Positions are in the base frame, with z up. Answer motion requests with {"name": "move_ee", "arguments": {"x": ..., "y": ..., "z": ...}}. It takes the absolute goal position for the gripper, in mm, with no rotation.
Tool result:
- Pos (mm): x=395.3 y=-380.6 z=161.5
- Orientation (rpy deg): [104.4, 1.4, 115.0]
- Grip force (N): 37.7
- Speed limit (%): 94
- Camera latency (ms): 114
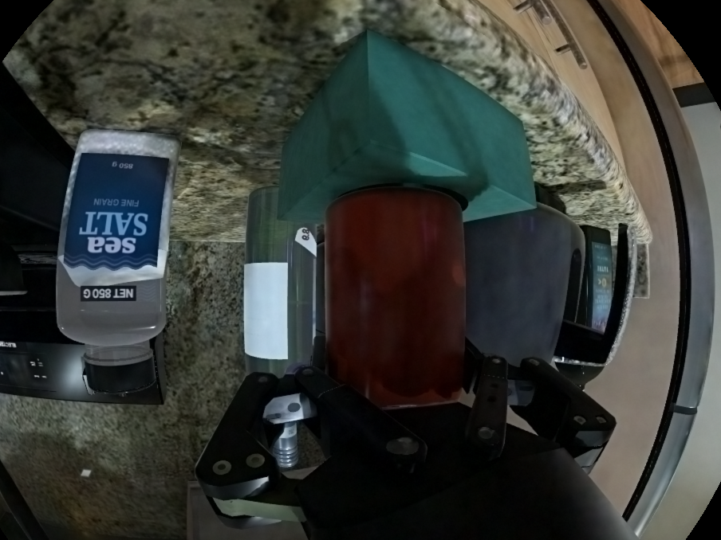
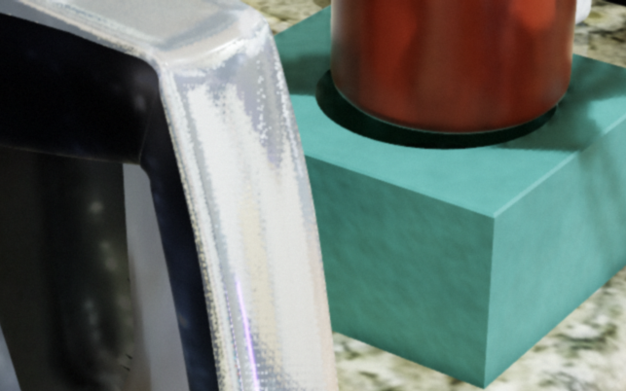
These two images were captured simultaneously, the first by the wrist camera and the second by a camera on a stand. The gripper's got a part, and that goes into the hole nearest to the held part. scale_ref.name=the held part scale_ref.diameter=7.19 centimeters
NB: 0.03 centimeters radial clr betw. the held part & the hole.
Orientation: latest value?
[104.4, 1.4, 115.0]
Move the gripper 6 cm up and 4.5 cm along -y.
{"name": "move_ee", "arguments": {"x": 395.3, "y": -425.6, "z": 221.5}}
